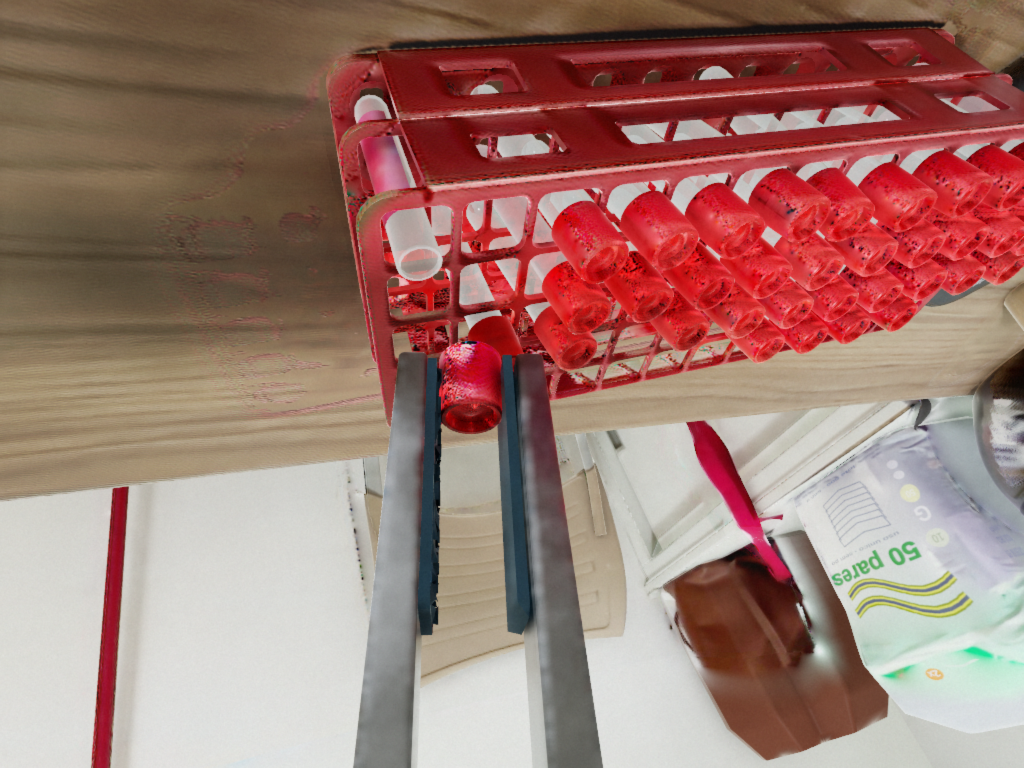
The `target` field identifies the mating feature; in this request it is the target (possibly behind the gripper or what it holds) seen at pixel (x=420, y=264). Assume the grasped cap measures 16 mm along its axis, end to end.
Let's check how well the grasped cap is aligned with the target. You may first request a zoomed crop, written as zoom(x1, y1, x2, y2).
zoom(280, 180, 540, 440)
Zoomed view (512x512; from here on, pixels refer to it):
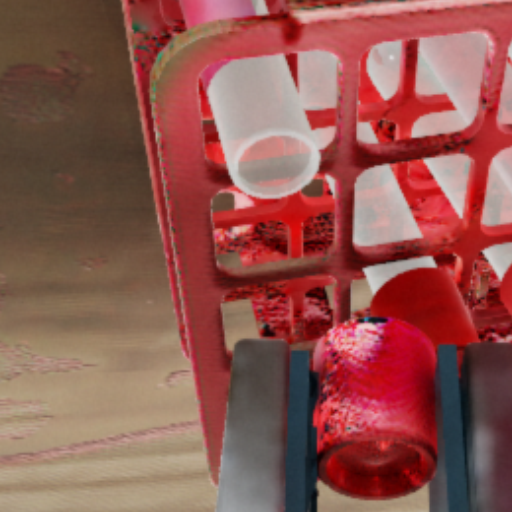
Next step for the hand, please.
Tilt the grasped cap's tail end 14° right and 4° to the far side, pivoting on its leading end. Move the grasped cap 4.2 mm left and 10.5 mm to the near side. Then push it straight on.
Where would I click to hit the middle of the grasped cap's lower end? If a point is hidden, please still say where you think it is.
(374, 355)
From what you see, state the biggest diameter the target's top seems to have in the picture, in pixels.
93 px
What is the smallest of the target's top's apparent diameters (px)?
69 px
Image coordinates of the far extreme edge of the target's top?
(286, 197)
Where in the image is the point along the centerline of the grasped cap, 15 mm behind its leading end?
(376, 459)
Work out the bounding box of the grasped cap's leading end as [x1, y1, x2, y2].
[313, 315, 434, 392]
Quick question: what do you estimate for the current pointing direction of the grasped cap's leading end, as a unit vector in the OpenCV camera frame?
[-0.06, -0.80, 0.60]
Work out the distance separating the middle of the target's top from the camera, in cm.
14.1 cm
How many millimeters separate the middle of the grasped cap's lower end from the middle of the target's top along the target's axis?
24.3 mm
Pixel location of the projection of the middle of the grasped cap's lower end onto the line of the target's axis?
(322, 313)
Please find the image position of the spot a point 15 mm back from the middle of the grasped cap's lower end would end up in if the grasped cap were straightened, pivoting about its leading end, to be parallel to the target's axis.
(409, 457)
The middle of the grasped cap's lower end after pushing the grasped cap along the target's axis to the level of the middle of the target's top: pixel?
(326, 213)
